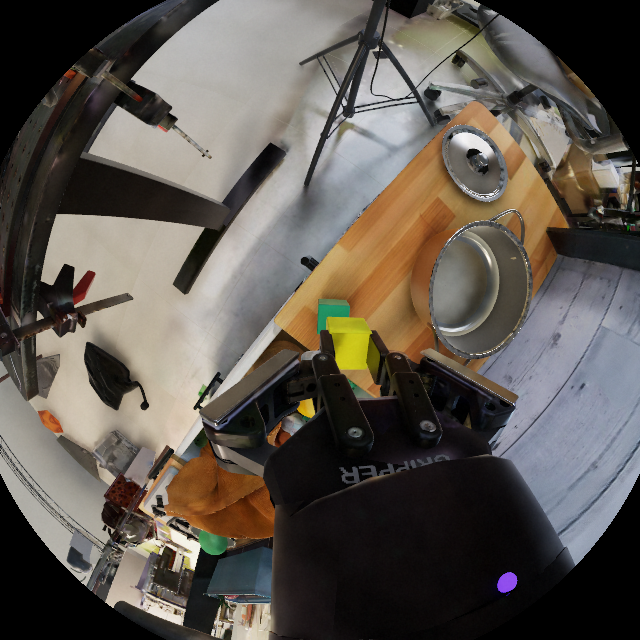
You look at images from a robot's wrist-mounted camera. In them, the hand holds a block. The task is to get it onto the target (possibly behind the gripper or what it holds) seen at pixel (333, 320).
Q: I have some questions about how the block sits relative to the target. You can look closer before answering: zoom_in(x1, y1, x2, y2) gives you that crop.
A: zoom_in(300, 260, 400, 360)
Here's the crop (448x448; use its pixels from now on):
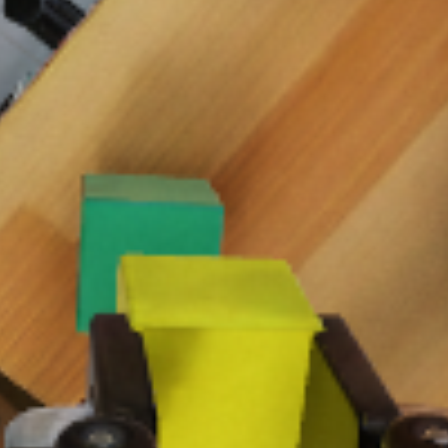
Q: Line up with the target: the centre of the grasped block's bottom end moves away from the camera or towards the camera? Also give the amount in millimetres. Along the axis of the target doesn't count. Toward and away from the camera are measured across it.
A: Towards, 2.6 mm
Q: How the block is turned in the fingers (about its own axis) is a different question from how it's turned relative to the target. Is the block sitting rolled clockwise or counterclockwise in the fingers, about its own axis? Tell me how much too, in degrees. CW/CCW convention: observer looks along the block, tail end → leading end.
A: Clockwise, 1 deg
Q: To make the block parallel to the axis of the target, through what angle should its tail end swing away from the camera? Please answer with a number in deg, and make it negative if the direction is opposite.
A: -6
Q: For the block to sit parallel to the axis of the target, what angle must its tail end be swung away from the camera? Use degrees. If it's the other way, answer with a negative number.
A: -6
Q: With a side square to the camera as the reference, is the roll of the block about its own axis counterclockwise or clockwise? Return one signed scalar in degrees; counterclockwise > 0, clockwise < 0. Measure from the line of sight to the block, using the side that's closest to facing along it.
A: -20
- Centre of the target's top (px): (149, 270)
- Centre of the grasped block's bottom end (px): (196, 332)
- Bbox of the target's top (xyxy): [76, 198, 224, 339]
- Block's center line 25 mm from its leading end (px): (217, 399)
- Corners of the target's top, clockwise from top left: (83, 198), (224, 206), (212, 339), (76, 333)
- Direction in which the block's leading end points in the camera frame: [-0.04, -0.36, 0.93]
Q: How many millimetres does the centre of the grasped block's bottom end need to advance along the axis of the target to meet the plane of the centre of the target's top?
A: Can't tell exactly at this size: probably 19 to 42 mm. A closer look would help.
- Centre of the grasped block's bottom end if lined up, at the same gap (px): (162, 327)
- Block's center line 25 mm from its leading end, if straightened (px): (213, 385)
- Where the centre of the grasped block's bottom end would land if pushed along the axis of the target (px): (178, 275)
